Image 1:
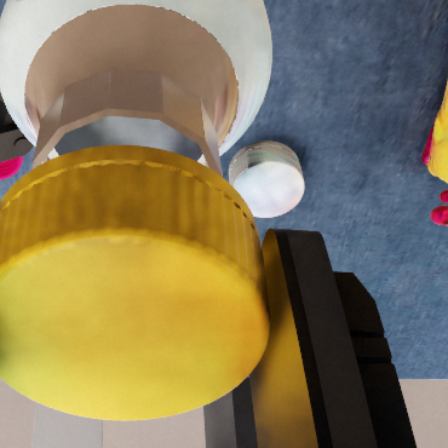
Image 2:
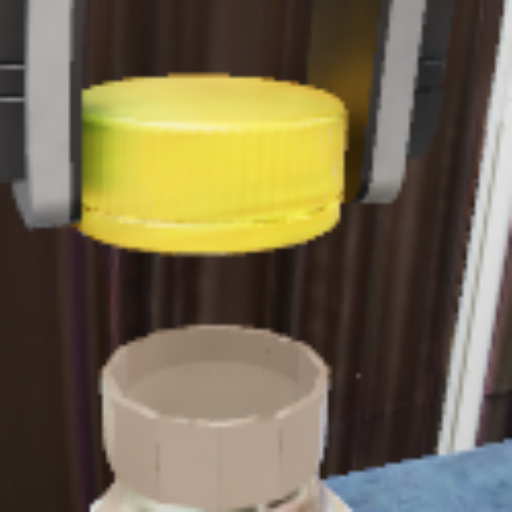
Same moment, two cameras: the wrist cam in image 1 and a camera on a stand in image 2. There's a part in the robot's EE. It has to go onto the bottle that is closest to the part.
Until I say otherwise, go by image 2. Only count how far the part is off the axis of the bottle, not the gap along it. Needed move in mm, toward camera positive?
5.9 mm

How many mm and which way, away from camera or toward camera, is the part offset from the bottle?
5.9 mm away from the camera.

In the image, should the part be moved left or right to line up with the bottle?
Right

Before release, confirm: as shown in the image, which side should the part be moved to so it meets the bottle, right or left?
Right
